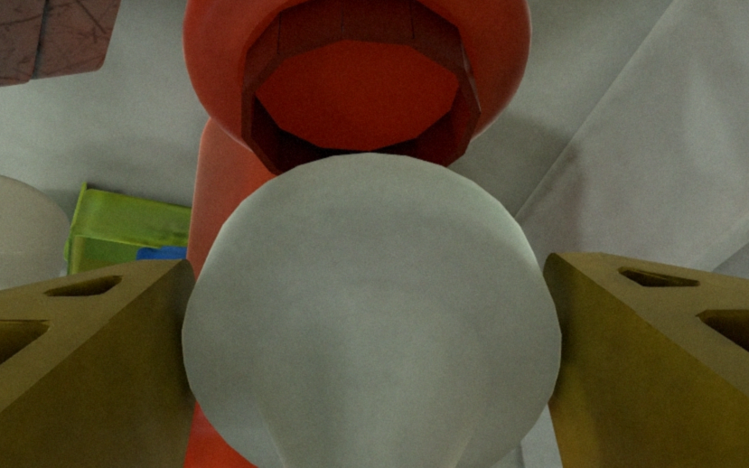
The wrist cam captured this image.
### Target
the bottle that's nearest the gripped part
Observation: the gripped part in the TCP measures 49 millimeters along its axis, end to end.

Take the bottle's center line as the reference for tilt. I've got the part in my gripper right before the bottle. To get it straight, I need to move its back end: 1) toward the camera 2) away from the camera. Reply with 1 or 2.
2
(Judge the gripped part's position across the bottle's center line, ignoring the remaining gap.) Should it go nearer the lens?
Yes
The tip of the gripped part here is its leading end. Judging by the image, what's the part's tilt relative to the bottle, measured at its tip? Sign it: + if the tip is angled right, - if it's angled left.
2°
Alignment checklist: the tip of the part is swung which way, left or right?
right
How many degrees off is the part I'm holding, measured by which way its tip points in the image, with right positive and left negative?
2°
